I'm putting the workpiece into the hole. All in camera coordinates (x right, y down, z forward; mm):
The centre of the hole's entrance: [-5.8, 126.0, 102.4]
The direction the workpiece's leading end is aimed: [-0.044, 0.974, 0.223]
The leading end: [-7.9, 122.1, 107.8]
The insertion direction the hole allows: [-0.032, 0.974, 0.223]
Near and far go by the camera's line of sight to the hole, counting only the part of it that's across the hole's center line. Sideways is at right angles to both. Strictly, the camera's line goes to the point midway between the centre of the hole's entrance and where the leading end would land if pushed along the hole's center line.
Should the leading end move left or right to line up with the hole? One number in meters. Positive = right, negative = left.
0.0019
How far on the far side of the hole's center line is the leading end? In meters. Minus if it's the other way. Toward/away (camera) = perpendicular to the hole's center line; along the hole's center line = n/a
0.0062
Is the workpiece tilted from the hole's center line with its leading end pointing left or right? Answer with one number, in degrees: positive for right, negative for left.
-1
